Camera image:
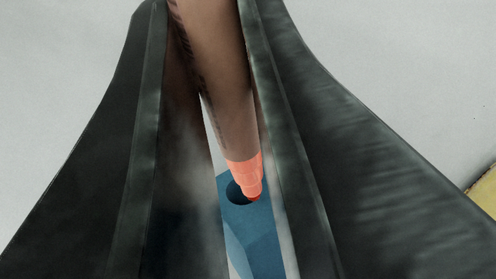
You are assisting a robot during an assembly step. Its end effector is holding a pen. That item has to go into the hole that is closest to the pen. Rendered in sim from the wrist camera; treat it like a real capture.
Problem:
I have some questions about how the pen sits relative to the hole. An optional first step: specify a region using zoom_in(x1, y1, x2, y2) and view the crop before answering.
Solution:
zoom_in(190, 109, 360, 279)
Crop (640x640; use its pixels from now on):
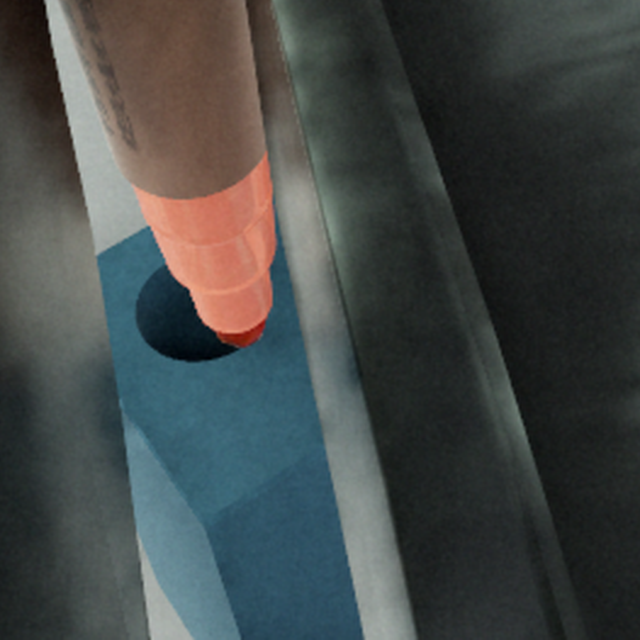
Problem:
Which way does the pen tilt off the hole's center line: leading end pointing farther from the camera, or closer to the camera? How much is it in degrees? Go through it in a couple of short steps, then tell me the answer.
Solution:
If it were straight, the pen would be seen about 37° from end-on
It's seen about 31° from end-on
Its rear end leans 37 - 31 = 6° closer to the camera, so its leading end points farther from the camera
Final answer: Farther, 6 degrees
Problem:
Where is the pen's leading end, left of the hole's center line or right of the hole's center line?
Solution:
Right
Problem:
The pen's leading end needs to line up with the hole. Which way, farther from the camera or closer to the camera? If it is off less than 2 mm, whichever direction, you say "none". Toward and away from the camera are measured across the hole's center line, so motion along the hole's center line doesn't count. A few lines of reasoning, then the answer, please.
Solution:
Leading end at (246, 337), hole at (202, 304)
Gap along the axis ≈ 3.1 mm
Pushed straight in, it lands at (251, 359)
Its miss has a component of 66.0 px closer to the camera
Scale that way ≈ 9.56 px/mm
Offset = 66.0 / 9.56 = 6.9 mm
Final answer: Farther
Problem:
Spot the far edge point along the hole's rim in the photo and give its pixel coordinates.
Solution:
(190, 253)
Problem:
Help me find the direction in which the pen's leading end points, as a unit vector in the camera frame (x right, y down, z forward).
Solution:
[0.15, 0.63, 0.76]
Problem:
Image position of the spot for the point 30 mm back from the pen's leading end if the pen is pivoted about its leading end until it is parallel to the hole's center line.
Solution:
(181, 72)
